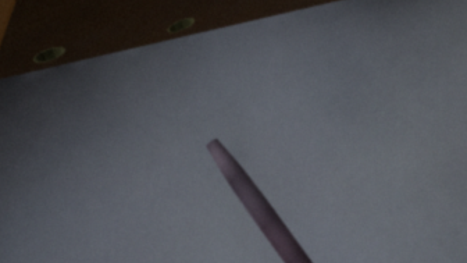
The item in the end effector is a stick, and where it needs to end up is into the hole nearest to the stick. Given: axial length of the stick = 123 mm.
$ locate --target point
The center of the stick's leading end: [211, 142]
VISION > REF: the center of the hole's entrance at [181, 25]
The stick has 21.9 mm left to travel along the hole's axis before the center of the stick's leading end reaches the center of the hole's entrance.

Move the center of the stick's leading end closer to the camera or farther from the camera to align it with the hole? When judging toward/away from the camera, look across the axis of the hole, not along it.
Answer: closer

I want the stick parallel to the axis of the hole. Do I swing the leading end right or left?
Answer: right

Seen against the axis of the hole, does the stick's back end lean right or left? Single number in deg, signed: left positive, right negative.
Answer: -11

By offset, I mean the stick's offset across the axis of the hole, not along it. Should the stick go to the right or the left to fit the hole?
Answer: It should go to the right.
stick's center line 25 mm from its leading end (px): [288, 248]
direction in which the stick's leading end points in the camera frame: [-0.59, -0.81, 0.04]
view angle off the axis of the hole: 71°
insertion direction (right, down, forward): [-0.43, -0.90, 0.08]
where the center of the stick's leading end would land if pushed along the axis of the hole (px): [164, 40]
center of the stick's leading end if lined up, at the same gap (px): [229, 129]
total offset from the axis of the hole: 0.006 m
